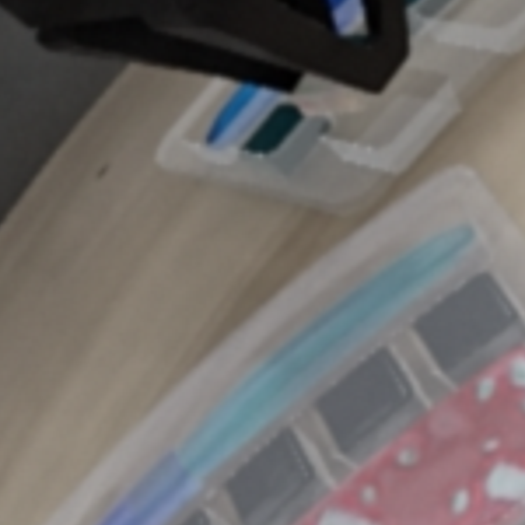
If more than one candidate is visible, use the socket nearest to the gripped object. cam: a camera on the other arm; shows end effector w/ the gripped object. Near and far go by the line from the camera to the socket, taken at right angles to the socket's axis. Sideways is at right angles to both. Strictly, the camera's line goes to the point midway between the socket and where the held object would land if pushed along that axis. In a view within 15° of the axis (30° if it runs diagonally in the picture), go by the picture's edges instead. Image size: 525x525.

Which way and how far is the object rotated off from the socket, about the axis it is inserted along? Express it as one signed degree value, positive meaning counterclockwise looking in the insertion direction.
+14.8°
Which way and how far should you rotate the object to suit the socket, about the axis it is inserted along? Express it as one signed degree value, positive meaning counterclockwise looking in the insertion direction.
-14.8°
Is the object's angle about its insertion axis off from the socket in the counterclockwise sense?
Yes.
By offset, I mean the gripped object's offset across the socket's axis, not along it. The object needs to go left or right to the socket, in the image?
Right
